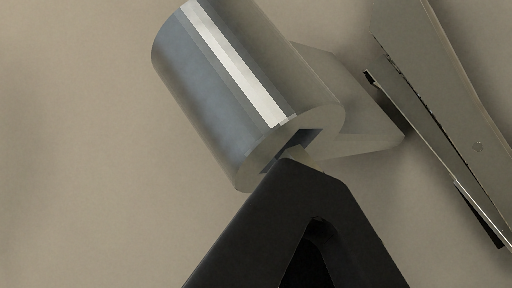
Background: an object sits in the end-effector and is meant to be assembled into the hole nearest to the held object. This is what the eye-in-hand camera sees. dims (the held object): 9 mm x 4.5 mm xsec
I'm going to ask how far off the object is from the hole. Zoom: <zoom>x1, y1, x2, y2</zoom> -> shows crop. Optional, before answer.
<zoom>210, 70, 400, 260</zoom>
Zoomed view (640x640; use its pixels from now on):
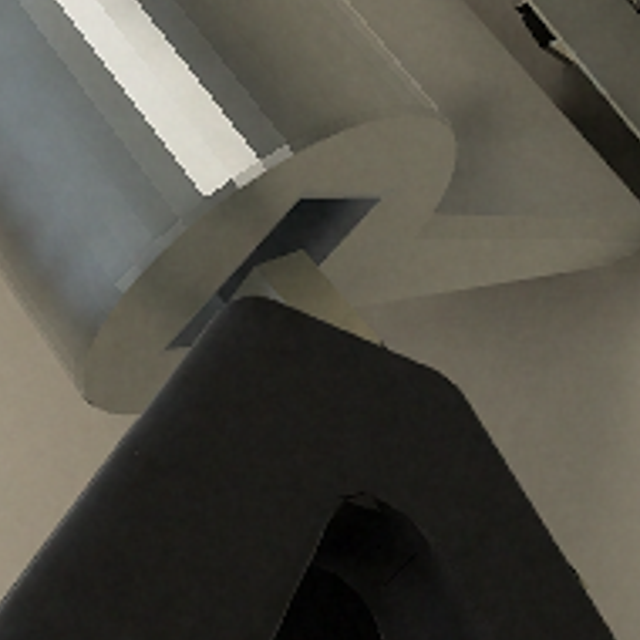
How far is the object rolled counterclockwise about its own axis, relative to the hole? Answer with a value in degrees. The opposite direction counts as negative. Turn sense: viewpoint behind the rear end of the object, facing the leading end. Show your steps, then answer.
Across its leading end, its midline runs from [206, 352] to [279, 257]
Matched to the hole, that would run from [197, 355] to [287, 255]
So it's rolled about 11° counterclockwise
=> 11
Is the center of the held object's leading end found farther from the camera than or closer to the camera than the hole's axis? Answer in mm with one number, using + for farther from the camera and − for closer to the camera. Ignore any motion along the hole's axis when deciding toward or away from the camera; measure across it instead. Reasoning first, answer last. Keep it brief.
Leading end at [241, 306], hole at [274, 273]
Gap along the axis ≈ 1.8 mm
Pushed straight in, it lands at [225, 284]
Its miss has a component of 20.3 px closer to the camera
Scale that way ≈ 5.92 px/mm
Offset = 20.3 / 5.92 = 3.4 mm
=> -3.4
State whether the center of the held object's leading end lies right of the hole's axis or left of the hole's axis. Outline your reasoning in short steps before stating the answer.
Leading end at [241, 306], hole at [274, 273]
Gap along the axis ≈ 1.8 mm
Pushed straight in, it lands at [225, 284]
Its miss has a component of 45.6 px left
Scale that way ≈ 16.53 px/mm
Offset = 45.6 / 16.53 = 2.8 mm
=> left
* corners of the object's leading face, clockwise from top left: [254, 266], [302, 249], [229, 343], [182, 362]
